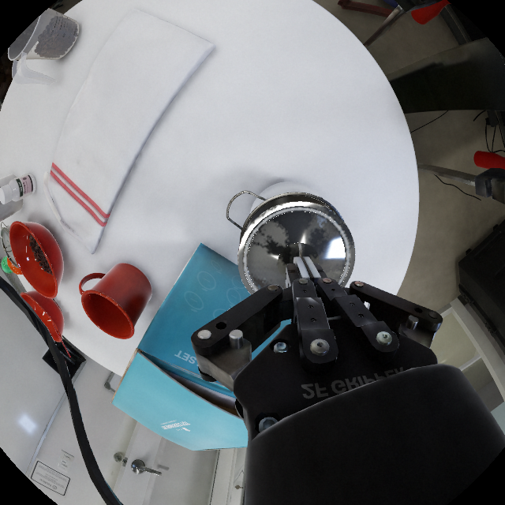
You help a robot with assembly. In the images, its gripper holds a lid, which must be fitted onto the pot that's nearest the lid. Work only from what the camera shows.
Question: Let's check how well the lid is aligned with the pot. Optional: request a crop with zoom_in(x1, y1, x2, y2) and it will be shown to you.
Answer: zoom_in(160, 90, 390, 320)
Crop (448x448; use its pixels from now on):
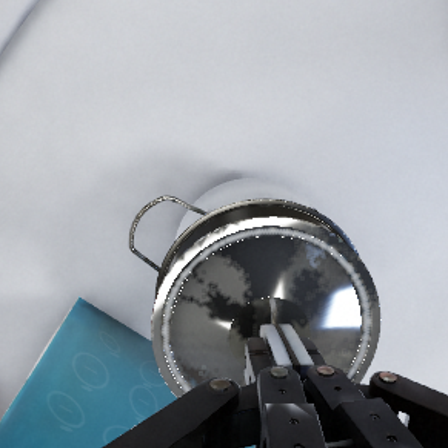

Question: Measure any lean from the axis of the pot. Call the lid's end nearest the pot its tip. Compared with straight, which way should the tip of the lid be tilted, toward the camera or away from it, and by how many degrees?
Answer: Toward the camera, 9°

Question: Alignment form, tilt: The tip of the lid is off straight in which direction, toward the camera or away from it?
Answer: The tip is off straight by 9° away from the camera.

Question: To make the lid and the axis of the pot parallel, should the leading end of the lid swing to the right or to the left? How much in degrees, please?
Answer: 3° right

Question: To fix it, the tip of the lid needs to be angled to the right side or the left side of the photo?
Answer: It needs to be angled to the right side.

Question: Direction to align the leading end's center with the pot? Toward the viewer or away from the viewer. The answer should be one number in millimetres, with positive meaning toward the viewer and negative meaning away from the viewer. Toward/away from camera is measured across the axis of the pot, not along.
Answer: 6.8

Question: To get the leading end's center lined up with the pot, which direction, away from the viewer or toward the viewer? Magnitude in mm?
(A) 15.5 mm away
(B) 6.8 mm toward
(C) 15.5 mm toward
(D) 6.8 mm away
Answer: B

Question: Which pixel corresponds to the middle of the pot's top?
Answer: (262, 304)

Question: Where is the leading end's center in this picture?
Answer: (268, 332)

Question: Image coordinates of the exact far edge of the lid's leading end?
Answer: (284, 416)

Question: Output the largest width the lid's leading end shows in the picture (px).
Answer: 201

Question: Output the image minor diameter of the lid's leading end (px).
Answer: 185

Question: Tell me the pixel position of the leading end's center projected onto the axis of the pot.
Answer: (265, 319)

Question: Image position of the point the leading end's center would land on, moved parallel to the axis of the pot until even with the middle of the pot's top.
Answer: (265, 317)

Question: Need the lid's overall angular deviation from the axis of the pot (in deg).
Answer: 9
